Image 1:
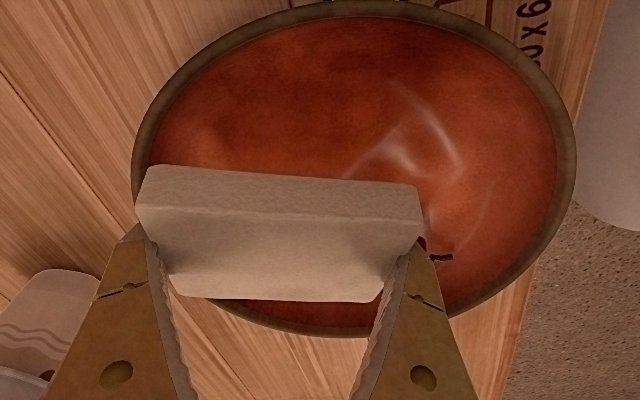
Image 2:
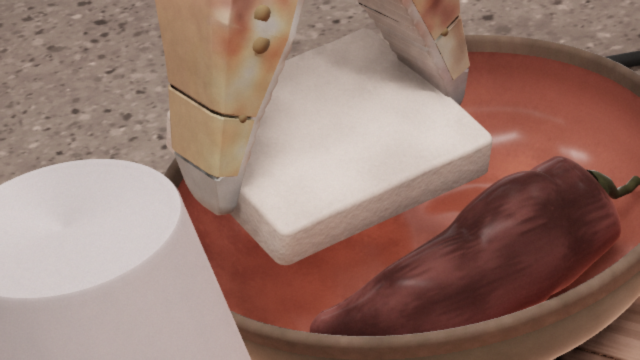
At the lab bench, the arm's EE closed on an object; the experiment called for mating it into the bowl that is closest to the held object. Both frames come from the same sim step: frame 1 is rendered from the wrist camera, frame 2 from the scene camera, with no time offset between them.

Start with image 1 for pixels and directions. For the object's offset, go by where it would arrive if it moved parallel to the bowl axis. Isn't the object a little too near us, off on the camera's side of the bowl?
Yes
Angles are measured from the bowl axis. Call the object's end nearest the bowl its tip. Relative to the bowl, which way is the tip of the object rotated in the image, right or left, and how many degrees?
Left, 2 degrees
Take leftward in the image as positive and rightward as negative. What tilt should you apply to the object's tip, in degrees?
-2°
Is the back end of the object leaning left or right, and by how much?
Right, 2°
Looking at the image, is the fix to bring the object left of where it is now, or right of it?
The fix is to bring it right.
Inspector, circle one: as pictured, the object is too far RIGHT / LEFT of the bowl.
Left
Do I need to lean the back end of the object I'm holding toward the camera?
Yes.
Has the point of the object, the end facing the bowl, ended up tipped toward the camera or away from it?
Toward the camera
